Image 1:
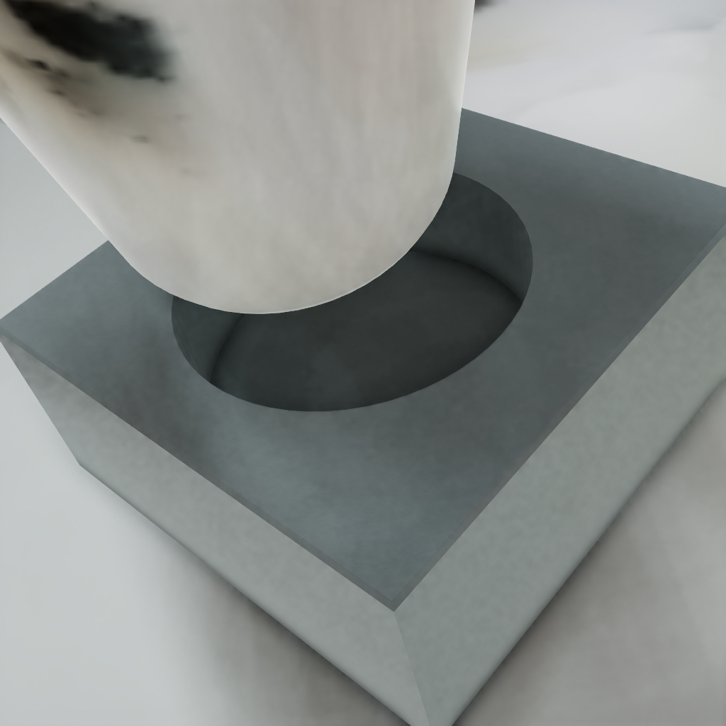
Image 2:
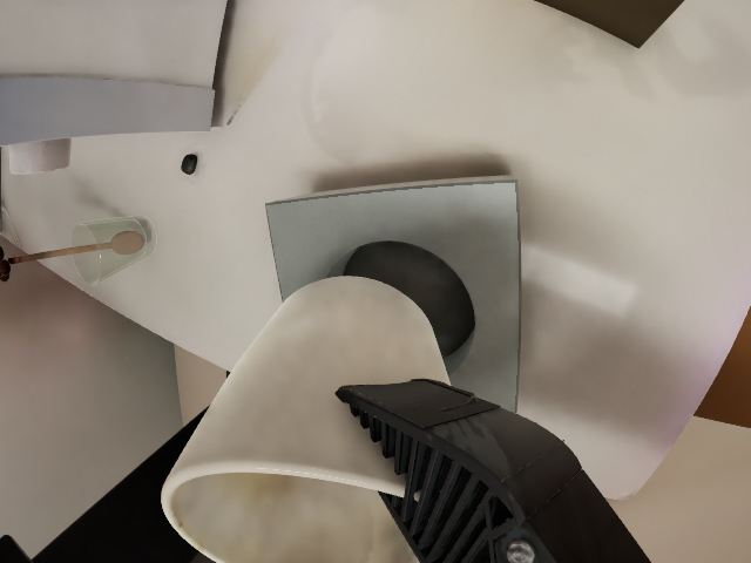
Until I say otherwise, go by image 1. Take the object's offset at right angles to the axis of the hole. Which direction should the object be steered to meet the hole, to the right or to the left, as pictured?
It should be steered to the right.
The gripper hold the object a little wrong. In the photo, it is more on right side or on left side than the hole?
Left side
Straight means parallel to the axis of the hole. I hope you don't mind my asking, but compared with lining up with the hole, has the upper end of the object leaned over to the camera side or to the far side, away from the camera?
Camera side
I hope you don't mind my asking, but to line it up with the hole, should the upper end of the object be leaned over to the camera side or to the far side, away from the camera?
Far side
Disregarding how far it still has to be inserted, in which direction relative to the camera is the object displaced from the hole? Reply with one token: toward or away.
away
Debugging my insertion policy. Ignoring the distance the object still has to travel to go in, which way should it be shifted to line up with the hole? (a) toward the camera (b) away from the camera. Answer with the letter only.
a
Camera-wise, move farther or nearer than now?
Nearer
